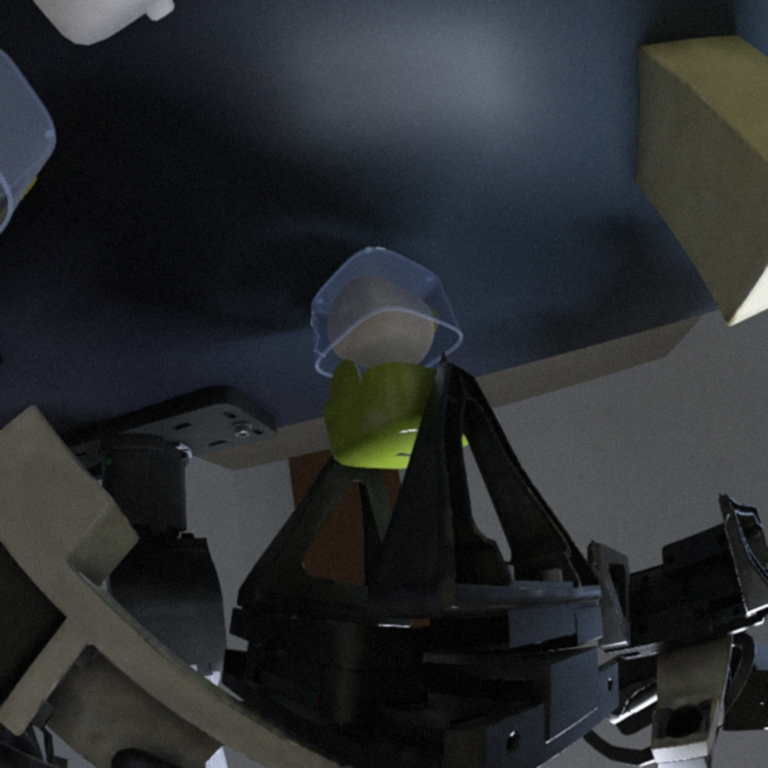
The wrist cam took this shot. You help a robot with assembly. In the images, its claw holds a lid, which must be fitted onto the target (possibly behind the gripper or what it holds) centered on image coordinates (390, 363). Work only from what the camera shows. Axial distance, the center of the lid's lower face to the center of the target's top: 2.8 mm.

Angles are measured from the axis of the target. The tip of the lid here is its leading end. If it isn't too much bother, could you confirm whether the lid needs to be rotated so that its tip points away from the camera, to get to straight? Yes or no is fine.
No

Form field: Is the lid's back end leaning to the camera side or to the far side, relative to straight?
The back end leans 2° to the camera side.

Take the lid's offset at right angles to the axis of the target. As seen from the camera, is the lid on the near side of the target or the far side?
far

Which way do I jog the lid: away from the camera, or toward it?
toward

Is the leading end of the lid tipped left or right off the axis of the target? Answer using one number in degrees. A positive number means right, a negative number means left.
2

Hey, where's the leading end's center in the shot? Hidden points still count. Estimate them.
(392, 374)

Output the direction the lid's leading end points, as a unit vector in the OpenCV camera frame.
[-0.16, -0.88, 0.44]

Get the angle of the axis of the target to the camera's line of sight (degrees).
62°

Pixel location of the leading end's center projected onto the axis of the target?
(391, 370)

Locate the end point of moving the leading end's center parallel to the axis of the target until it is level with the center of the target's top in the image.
(390, 368)
